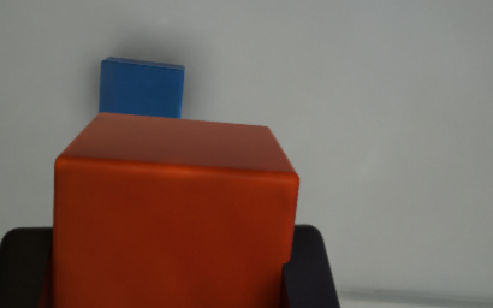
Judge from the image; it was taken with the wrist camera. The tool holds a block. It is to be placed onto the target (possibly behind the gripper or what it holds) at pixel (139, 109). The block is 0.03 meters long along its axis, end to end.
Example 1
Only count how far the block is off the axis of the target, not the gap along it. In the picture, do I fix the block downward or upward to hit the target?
Fix it downward in the picture.
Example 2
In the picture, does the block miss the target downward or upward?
It misses upward in the picture.
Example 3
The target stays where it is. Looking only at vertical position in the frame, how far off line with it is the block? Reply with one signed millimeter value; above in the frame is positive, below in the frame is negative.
+6 mm
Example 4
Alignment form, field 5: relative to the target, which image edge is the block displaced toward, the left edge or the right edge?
Right edge
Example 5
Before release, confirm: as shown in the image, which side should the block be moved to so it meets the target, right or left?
Left
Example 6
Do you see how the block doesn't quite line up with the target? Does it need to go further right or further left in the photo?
It needs to go further left.
